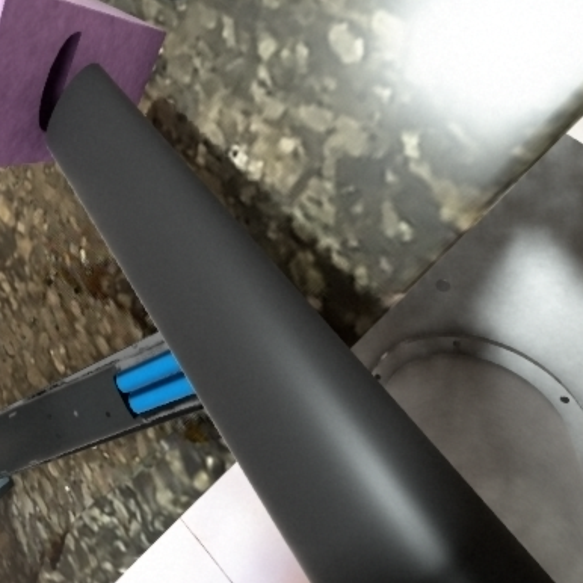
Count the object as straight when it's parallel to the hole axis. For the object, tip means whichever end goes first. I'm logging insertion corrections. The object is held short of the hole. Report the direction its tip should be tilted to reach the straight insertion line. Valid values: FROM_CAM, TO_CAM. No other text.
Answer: TO_CAM
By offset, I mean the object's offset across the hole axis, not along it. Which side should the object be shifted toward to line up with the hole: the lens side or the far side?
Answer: the lens side
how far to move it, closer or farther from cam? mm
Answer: closer, 3.4 mm
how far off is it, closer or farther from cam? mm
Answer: farther, 3.4 mm
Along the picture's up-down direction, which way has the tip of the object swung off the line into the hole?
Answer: Upward
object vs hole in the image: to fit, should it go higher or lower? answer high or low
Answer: high
